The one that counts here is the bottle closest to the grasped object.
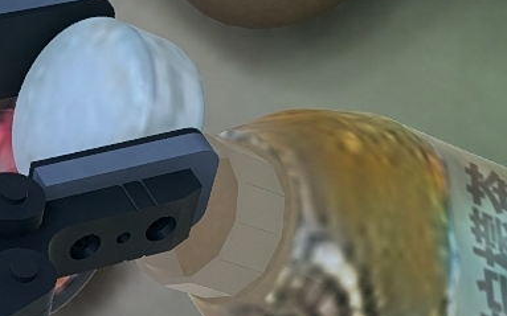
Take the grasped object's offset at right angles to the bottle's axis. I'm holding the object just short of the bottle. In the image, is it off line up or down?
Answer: up
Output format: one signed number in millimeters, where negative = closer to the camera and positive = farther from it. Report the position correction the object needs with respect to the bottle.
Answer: 4.1
